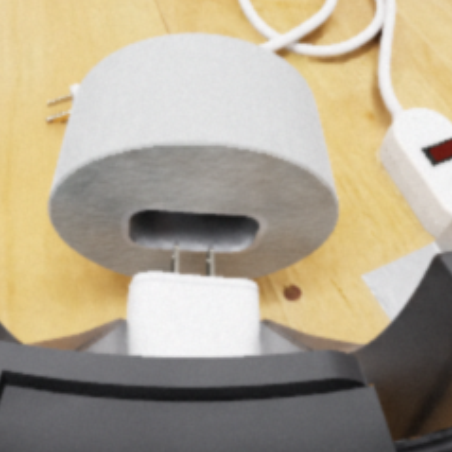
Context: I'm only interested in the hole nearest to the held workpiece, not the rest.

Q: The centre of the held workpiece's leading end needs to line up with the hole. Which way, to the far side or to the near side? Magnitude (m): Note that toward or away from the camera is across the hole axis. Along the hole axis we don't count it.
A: near side, 0.0078 m

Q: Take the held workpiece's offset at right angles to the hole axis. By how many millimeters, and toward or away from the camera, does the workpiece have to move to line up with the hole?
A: 7.8 mm toward the camera.

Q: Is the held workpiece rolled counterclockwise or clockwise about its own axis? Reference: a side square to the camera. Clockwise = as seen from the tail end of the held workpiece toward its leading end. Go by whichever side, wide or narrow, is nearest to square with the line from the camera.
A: clockwise

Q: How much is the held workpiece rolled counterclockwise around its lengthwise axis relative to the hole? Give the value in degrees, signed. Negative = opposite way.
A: -8

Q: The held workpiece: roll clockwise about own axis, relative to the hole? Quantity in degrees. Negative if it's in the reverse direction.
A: 8

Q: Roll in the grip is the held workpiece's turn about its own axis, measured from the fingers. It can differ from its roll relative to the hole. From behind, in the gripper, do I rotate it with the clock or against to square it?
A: against

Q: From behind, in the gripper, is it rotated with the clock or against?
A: with

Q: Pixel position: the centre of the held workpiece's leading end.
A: (192, 247)

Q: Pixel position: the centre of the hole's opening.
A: (193, 233)

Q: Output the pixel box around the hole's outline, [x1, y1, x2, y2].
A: [129, 209, 259, 252]

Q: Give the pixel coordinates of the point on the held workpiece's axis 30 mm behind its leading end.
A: (192, 326)

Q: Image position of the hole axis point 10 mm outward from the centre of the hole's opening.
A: (192, 258)

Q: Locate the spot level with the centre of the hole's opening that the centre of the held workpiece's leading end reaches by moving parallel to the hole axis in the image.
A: (192, 242)

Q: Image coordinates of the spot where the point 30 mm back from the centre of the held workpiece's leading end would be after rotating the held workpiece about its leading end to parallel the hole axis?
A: (192, 325)
